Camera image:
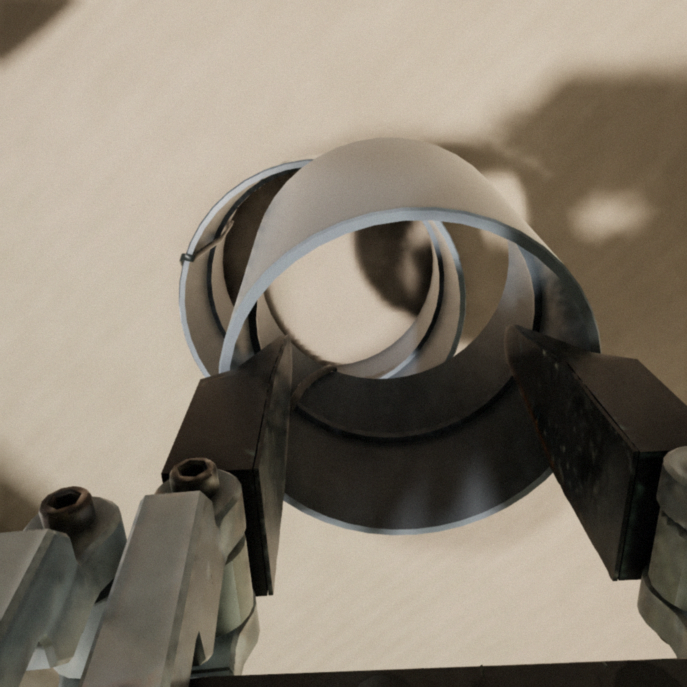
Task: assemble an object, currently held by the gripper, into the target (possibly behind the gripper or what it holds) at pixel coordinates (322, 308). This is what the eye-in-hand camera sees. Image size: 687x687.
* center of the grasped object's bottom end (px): (383, 273)
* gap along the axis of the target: 24.1 mm
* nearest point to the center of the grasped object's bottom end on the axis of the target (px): (319, 331)

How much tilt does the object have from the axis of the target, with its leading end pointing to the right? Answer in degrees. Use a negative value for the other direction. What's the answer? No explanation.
-1

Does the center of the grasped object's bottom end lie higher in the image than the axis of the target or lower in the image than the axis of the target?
higher

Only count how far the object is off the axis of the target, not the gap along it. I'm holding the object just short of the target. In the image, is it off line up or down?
up

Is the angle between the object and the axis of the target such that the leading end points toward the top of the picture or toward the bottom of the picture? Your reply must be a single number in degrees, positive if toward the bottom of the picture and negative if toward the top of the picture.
-10

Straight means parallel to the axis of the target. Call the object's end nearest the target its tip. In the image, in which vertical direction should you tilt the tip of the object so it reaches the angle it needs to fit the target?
Down
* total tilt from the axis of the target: 10 degrees
